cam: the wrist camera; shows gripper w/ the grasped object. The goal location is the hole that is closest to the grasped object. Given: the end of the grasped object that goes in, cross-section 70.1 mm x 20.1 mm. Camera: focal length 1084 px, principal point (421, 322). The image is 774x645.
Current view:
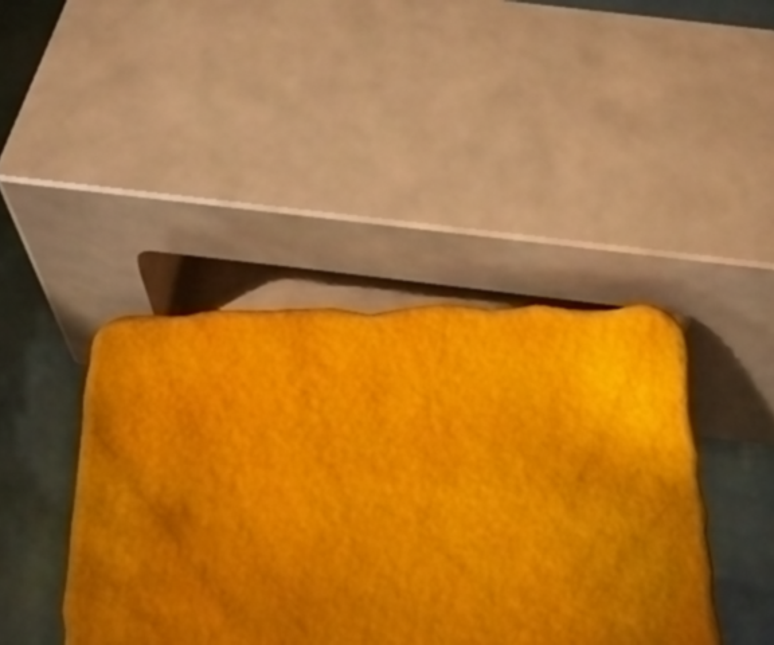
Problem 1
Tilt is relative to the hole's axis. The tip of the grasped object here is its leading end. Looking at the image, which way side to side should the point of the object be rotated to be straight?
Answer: Right
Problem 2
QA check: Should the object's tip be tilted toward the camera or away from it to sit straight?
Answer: The tip should be tilted 11° away from the camera.
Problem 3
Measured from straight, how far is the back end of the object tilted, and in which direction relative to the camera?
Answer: 11°, away from the camera
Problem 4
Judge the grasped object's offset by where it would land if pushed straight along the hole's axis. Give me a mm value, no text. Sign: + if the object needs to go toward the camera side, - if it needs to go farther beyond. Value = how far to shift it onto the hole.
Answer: -9
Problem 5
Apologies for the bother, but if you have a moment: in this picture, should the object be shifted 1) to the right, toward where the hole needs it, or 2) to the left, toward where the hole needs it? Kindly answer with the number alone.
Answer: 1
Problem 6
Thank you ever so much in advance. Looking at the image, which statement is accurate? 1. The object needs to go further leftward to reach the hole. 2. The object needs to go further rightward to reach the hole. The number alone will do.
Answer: 2
